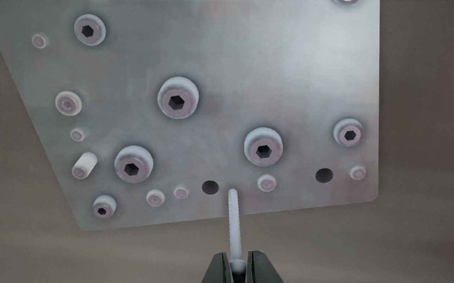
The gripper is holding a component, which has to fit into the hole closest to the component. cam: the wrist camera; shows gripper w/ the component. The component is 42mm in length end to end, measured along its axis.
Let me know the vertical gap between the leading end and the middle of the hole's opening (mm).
2 mm

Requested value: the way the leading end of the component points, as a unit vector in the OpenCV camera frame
[-0.02, -0.44, 0.90]

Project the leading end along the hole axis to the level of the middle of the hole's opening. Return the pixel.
(232, 188)

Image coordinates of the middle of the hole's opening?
(210, 187)

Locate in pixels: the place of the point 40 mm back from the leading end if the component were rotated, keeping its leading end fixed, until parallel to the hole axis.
(228, 279)

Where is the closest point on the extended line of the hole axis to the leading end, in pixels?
(209, 190)

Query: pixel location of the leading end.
(232, 191)

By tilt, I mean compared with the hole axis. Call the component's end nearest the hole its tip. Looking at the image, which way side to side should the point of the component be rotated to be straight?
Right

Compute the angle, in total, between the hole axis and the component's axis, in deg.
3.3°
